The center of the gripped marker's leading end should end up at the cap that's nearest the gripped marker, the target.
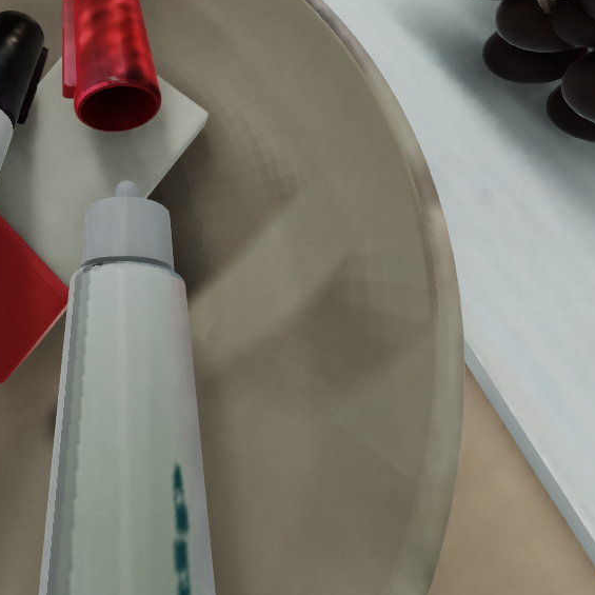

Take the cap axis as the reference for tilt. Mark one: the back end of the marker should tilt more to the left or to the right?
right
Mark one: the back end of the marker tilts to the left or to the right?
left
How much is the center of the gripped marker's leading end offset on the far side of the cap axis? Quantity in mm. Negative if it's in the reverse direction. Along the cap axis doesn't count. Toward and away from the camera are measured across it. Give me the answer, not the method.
-1
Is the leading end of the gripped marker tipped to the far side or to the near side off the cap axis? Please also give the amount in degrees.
4.0° to the far side
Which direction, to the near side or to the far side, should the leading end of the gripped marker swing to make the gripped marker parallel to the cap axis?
Near side
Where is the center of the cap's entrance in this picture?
x=118, y=110
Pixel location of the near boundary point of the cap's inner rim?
x=115, y=86
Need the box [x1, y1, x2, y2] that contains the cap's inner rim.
[80, 86, 155, 130]
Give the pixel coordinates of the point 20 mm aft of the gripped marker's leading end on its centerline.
x=126, y=352
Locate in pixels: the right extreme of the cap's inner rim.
x=156, y=105
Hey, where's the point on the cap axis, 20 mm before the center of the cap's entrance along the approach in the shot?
x=134, y=232
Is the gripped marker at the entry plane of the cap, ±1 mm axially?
No
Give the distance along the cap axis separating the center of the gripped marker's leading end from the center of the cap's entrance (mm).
13
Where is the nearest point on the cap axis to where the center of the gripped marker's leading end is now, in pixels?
x=127, y=183
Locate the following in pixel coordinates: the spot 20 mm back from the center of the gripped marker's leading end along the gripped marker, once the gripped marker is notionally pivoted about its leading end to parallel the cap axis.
x=149, y=353
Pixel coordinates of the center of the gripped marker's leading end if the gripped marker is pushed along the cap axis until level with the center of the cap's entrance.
x=117, y=108
